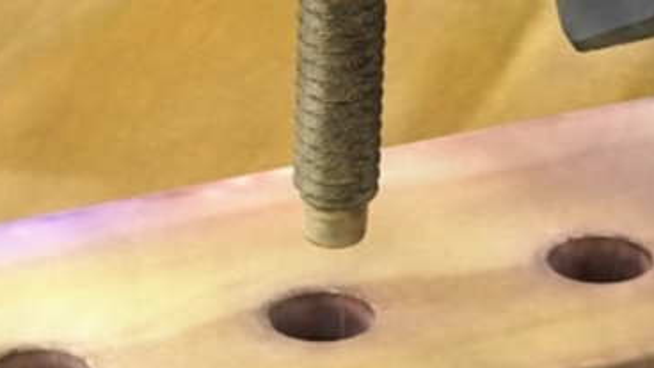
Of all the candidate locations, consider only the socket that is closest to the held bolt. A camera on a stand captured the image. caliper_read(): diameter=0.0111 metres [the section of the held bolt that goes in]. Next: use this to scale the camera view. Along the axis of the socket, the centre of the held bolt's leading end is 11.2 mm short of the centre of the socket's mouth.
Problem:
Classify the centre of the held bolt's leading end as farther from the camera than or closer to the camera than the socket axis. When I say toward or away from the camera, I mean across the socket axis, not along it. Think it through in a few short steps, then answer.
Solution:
Bottom at [334, 234], socket at [322, 315]
Gap along the axis ≈ 11.2 mm
Pushed straight in, it lands at [335, 309]
Its miss has a component of 5.5 px farther from the camera
Scale that way ≈ 3.58 px/mm
Offset = 5.5 / 3.58 = 1.5 mm
=> farther
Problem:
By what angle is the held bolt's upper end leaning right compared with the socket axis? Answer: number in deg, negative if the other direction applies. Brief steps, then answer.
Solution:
Bottom at [334, 234]
30 mm back along its center line: [341, 35]
If it were straight, that would be at [332, 26]
The difference has a component of 9.4 px right
At about 7.81 px/mm, that's 9.4 / 7.81 = 1.2 mm
Its upper end leans asin(1.2 / 30) = 2° that way, so its bottom points left
=> 2
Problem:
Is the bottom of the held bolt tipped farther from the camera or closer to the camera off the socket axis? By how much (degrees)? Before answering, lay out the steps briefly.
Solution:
If it were straight, the held bolt would be seen about 63° from end-on
It's seen about 58° from end-on
Its upper end leans 63 - 58 = 5° closer to the camera, so its bottom points farther from the camera
=> farther, 5°
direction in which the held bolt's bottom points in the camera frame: [-0.02, 0.84, 0.54]
